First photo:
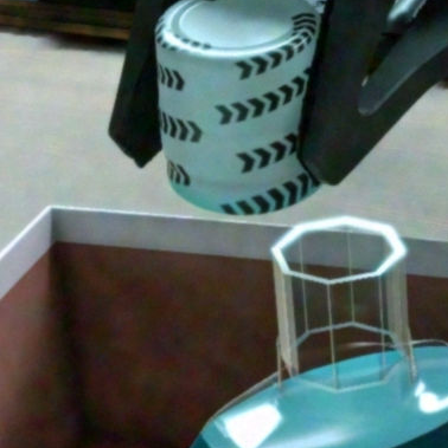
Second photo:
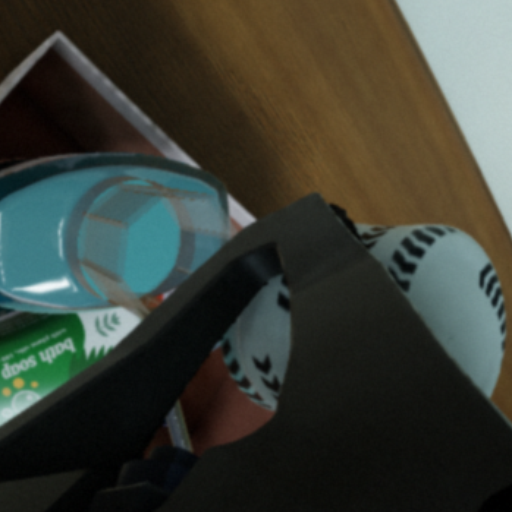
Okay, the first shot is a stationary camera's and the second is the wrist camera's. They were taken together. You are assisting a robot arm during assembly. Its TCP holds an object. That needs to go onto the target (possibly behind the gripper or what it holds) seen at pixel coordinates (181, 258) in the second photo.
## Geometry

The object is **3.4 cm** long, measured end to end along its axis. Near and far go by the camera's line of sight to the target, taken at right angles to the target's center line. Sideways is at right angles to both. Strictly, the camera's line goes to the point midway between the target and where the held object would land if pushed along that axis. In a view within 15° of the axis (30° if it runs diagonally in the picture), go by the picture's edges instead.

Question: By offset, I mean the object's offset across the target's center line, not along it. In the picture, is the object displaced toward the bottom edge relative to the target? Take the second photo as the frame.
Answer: Yes
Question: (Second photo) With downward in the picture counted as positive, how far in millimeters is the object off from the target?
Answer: +4.3 mm
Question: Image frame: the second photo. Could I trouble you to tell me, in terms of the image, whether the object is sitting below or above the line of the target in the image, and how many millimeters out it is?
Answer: Below, 4.3 mm
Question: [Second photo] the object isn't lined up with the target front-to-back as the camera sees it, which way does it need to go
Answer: forward, toward the camera
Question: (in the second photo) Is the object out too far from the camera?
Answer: Yes
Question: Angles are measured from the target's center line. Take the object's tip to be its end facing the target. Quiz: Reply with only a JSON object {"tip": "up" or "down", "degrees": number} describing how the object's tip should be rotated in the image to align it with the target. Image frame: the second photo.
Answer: {"tip": "up", "degrees": 7}
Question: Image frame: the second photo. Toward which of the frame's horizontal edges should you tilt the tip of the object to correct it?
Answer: Toward the top edge
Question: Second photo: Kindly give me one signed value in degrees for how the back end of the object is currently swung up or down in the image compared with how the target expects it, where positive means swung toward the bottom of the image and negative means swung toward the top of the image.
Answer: -7°
